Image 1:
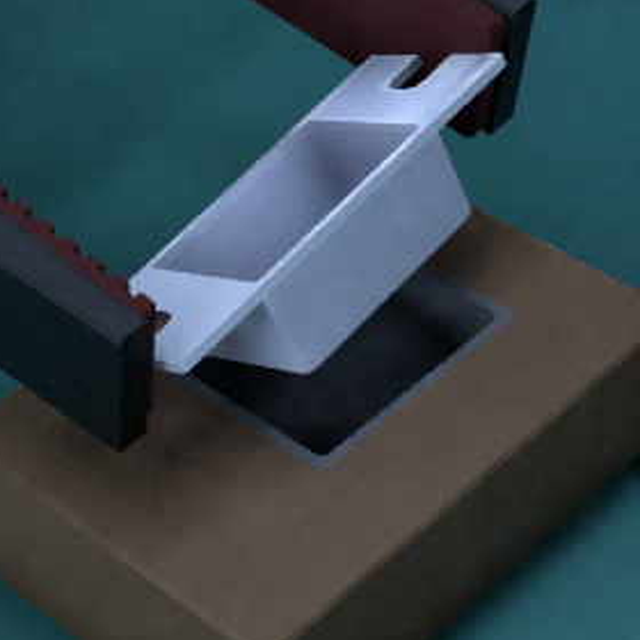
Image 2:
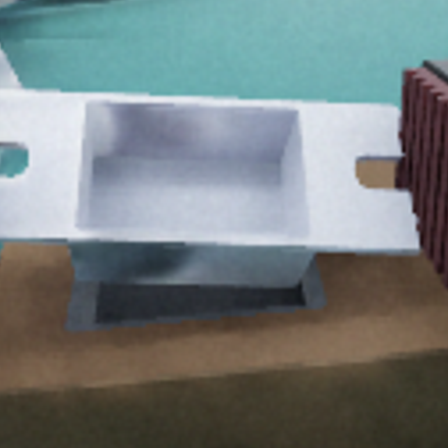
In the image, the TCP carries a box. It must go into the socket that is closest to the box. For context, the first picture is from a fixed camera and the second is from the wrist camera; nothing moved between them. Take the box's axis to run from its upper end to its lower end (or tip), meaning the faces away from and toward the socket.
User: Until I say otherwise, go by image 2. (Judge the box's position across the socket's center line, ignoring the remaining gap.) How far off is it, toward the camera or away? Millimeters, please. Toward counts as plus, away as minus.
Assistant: +0.6 mm

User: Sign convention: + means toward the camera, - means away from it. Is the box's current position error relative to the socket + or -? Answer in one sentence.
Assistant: The error is +.

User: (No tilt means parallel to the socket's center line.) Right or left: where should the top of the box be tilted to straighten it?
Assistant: left

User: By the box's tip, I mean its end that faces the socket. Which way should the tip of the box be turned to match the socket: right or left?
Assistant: Right

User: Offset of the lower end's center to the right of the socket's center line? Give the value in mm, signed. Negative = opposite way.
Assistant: -0.1

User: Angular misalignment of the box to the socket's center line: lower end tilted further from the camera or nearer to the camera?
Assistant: further

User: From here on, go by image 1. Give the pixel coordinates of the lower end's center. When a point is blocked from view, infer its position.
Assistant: x=334, y=286

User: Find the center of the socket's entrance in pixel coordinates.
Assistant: x=337, y=340

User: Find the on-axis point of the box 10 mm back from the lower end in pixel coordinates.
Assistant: x=299, y=225

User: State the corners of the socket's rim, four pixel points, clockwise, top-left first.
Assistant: x=175, y=364, x=351, y=233, x=499, y=316, x=322, y=458

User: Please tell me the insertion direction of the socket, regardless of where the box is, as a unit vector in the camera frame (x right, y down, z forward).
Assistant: [0.11, 0.74, 0.66]

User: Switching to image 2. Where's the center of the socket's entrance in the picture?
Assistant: x=193, y=265

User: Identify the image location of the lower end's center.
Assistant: x=186, y=219

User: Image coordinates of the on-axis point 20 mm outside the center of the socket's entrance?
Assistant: x=178, y=154

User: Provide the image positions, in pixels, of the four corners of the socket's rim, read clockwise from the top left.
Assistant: x=92, y=233, x=292, y=213, x=313, y=303, x=77, y=325

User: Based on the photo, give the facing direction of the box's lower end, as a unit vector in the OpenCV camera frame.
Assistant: [-0.07, 0.55, 0.84]

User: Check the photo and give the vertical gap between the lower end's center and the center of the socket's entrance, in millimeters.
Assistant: 9.1 mm

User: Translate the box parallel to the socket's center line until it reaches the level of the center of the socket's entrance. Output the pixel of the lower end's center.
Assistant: x=193, y=267

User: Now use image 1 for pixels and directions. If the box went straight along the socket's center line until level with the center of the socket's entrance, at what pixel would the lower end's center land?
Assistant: x=334, y=338
